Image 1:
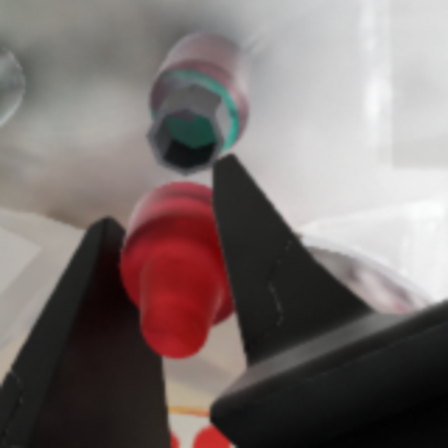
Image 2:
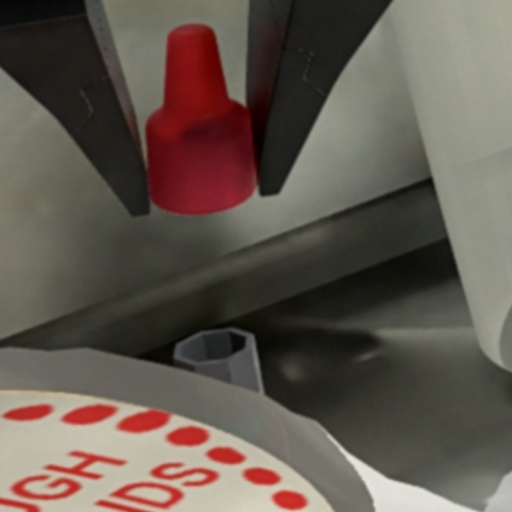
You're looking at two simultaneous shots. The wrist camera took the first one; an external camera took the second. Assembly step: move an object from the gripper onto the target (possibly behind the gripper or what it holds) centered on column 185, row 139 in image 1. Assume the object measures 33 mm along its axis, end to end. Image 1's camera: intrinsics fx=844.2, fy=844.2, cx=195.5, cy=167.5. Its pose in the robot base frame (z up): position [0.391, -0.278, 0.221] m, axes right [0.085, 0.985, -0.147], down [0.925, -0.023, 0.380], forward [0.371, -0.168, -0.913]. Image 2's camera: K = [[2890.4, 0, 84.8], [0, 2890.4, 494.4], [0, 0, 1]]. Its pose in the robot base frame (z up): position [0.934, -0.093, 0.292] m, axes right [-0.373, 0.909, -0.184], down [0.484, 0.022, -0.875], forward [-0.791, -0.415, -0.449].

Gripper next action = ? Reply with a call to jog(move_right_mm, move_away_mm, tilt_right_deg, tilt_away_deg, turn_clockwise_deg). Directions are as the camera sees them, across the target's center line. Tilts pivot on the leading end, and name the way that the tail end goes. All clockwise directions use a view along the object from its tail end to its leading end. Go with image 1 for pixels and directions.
jog(-7.5, -2.1, -2, 2, 0)
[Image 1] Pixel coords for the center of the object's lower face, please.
[190, 234]
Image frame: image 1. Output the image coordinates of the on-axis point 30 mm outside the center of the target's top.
[159, 197]
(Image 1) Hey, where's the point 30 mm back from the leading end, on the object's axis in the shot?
[168, 324]
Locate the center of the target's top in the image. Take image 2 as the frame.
[213, 346]
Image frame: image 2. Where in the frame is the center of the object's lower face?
[203, 196]
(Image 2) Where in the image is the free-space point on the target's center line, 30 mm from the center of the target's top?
[188, 208]
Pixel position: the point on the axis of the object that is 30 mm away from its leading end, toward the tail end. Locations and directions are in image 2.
[186, 47]
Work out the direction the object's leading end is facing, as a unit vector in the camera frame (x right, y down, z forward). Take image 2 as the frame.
[0.13, 0.88, 0.45]
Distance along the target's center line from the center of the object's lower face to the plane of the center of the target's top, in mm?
34.7 mm
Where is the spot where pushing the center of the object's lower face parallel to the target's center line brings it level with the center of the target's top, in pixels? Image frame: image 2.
[232, 357]
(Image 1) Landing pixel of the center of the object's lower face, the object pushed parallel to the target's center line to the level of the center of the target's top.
[214, 161]
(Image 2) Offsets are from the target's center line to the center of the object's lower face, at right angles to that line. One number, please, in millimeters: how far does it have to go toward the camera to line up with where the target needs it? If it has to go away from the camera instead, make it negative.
-7.1 mm
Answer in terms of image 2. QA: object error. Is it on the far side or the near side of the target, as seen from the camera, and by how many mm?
Near side, 7.1 mm
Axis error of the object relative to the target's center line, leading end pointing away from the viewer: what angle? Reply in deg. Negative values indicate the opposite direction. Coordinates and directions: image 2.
0
